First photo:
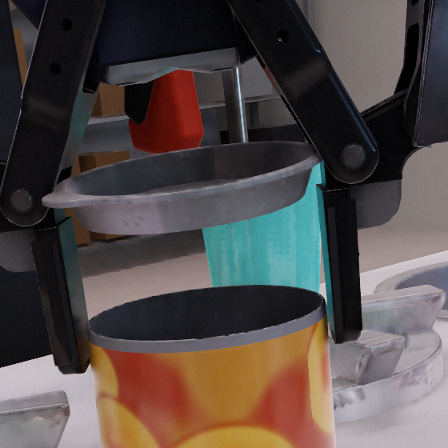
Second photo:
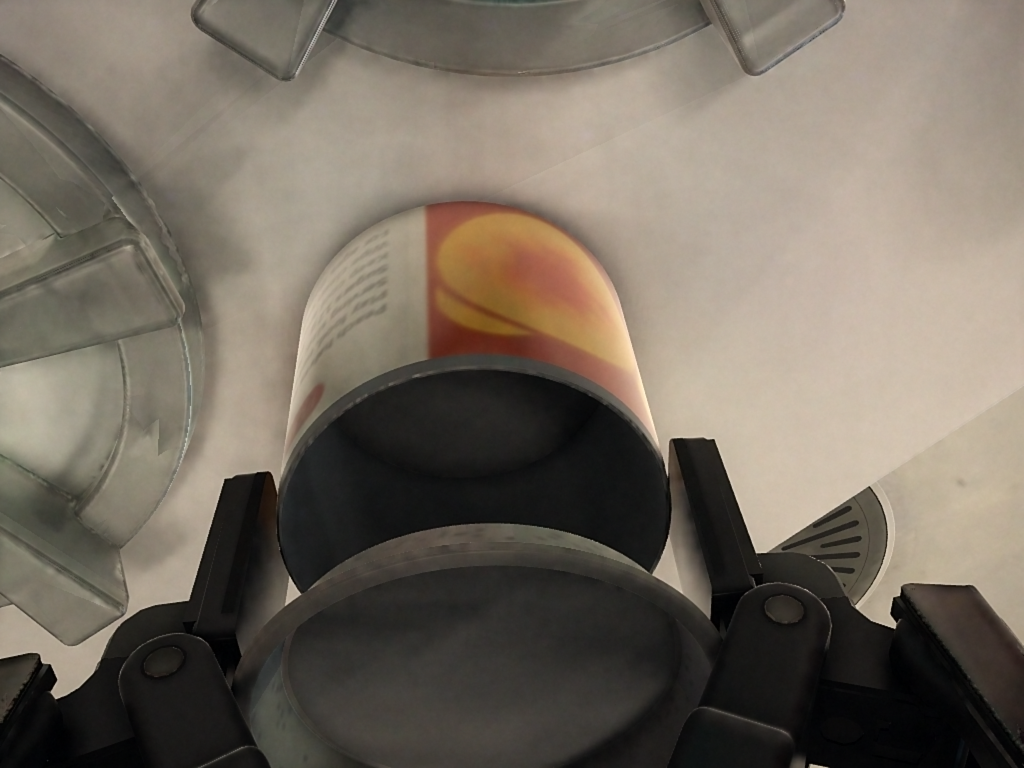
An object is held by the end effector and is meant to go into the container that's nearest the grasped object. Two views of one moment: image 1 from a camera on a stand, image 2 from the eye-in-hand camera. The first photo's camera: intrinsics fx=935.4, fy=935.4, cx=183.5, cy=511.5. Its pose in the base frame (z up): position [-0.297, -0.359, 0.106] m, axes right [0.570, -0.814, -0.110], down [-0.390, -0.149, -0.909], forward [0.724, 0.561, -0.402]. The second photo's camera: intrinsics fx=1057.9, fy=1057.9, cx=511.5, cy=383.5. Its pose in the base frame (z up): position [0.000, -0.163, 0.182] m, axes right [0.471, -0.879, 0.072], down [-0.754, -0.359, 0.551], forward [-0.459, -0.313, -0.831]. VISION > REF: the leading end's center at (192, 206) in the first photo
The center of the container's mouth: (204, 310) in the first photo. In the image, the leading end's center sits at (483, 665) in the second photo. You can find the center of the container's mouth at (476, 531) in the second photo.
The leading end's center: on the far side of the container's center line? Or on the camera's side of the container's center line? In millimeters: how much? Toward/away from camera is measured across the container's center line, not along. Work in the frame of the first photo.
camera's side, 1.2 mm

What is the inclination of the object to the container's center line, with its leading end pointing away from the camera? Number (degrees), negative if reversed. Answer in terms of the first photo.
5

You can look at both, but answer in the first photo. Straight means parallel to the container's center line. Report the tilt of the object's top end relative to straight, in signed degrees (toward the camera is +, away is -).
+5°

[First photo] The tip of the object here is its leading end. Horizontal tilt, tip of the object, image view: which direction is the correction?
Left
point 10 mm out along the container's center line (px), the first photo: (200, 271)
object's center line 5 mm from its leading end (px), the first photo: (189, 185)
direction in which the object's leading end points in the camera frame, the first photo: [0.14, 0.87, 0.47]
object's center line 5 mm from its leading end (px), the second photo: (484, 696)
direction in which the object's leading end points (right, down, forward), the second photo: [-0.05, -0.62, 0.78]
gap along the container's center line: 26.3 mm
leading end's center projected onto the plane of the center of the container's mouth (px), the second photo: (475, 537)
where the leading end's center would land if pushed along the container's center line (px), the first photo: (203, 311)

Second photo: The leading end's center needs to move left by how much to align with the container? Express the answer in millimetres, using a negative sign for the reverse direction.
-0.3

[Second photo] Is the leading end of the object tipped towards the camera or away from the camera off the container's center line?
towards

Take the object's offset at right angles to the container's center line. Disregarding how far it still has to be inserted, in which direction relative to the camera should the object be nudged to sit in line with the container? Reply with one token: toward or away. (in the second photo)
toward

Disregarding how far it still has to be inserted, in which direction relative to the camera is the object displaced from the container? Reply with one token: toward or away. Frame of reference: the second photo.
away
